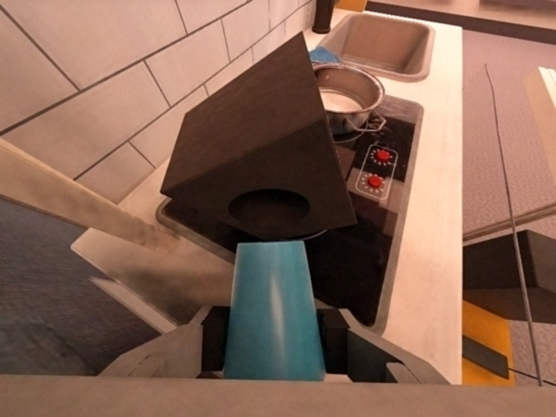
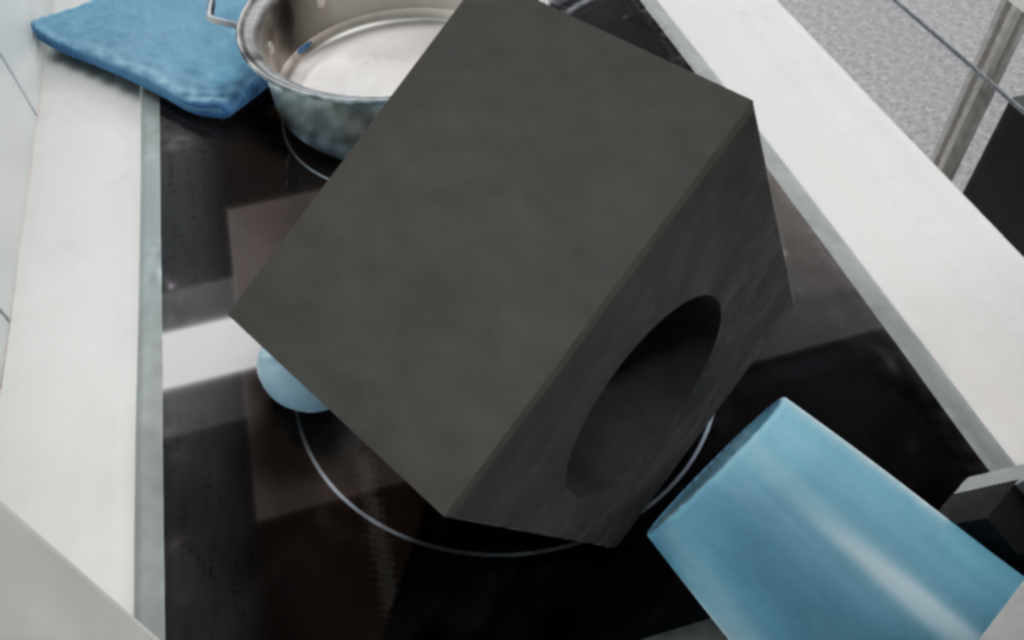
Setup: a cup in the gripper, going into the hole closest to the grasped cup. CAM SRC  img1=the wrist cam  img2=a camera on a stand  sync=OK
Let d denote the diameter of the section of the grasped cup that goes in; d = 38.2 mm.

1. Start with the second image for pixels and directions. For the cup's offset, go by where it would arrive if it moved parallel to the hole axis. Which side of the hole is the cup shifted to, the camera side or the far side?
The far side, 4.0 mm.

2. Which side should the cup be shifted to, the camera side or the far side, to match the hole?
The camera side, 4.0 mm.

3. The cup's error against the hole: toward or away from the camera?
Away

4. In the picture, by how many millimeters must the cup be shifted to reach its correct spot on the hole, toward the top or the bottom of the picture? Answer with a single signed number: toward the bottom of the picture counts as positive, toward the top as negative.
-2.3 mm

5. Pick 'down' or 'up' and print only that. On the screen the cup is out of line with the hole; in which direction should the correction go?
up

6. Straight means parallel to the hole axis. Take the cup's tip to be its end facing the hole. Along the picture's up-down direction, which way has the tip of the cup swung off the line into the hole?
Upward

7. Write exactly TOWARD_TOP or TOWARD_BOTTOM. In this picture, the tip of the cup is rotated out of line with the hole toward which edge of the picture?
TOWARD_TOP

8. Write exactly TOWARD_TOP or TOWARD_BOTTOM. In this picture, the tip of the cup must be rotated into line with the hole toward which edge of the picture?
TOWARD_BOTTOM

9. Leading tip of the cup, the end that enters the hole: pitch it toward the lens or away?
Away

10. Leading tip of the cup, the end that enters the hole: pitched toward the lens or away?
Toward the lens

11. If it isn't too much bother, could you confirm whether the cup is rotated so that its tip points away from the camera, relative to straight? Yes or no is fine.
No
